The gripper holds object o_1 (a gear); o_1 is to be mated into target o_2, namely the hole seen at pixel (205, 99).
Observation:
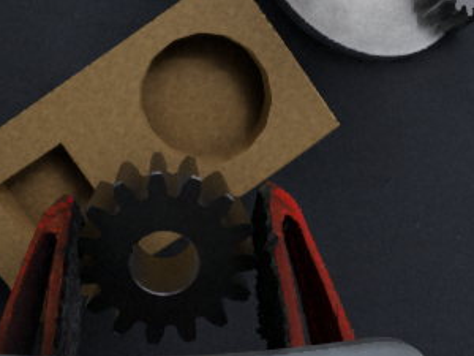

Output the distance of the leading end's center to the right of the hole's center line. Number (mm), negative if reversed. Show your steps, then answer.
Leading end at (164, 230), hole at (205, 99)
Gap along the axis ≈ 44.6 mm
Pushed straight in, it lands at (165, 189)
Its miss has a component of 39.7 px to the left
Scale that way ≈ 3.05 px/mm
Offset = 39.7 / 3.05 = 13.0 mm
Answer: -13.0

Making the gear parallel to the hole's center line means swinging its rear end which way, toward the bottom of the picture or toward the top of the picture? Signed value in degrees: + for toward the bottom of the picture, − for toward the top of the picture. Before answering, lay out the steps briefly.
Leading end at (164, 230)
20 mm back along its center line: (164, 256)
If it were straight, that would be at (163, 257)
The difference has a component of 1.0 px toward the top of the picture
At about 3.98 px/mm, that's 1.0 / 3.98 = 0.3 mm
Its rear end leans asin(0.3 / 20) = 1° that way, so its leading end points toward the bottom of the picture
Answer: 1

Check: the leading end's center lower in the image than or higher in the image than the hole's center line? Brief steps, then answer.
Leading end at (164, 230), hole at (205, 99)
Gap along the axis ≈ 44.6 mm
Pushed straight in, it lands at (165, 189)
Its miss has a component of 89.8 px toward the bottom of the picture
Scale that way ≈ 2.98 px/mm
Offset = 89.8 / 2.98 = 30.1 mm
Answer: Lower

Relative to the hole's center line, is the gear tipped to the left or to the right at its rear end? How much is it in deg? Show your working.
Leading end at (164, 230)
20 mm back along its center line: (164, 256)
If it were straight, that would be at (163, 257)
The difference has a component of 0.8 px to the right
At about 4.38 px/mm, that's 0.8 / 4.38 = 0.2 mm
Its rear end leans asin(0.2 / 20) = 1° that way, so its leading end points to the left
Answer: 1° right
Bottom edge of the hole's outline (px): (205, 164)
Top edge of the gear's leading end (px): (164, 151)
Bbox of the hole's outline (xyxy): [139, 33, 270, 164]
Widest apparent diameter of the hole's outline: 133 px
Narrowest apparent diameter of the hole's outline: 130 px
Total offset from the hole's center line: 32.8 mm
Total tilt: 1°
